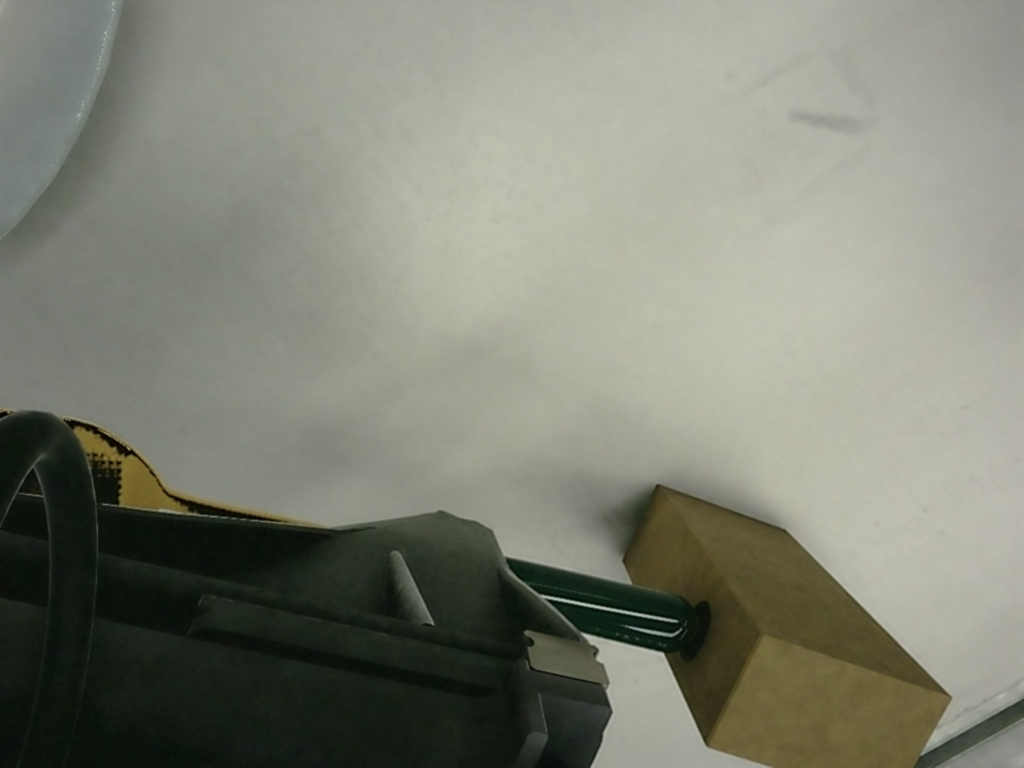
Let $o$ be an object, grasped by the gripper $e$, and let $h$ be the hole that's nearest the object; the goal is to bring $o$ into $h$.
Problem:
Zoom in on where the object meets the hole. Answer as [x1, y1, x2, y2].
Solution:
[490, 490, 760, 760]
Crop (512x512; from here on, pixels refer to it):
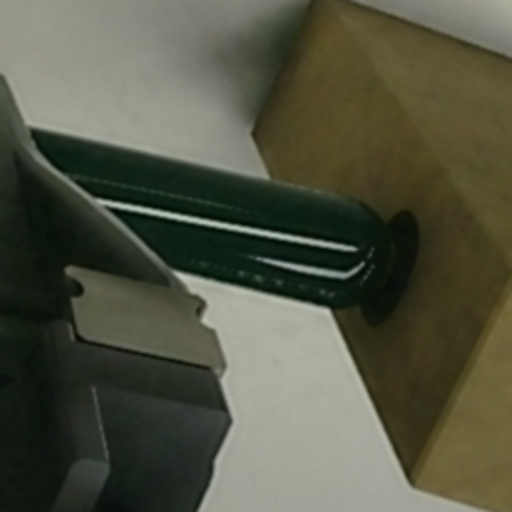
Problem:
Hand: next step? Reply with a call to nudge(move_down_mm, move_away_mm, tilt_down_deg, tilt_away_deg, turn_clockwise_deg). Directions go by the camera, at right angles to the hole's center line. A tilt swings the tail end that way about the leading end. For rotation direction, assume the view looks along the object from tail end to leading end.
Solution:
nudge(0.2, 0.0, -4, 2, 0)
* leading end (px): (385, 264)
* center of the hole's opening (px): (388, 268)
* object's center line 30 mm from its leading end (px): (167, 211)
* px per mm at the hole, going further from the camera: 3.6
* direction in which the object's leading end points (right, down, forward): [0.94, 0.28, 0.20]
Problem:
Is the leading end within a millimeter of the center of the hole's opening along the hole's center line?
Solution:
yes
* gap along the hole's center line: 0.6 mm
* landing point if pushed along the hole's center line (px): (389, 266)
